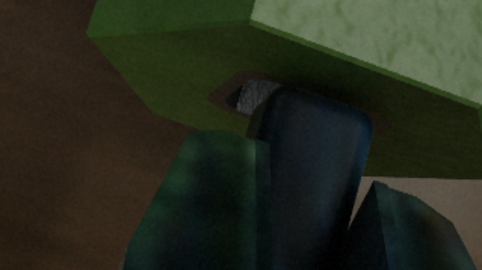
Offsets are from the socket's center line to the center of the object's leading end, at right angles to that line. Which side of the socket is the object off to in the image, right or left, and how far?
Right, 2.5 mm

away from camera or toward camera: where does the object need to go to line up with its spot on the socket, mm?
away from camera, 12.7 mm
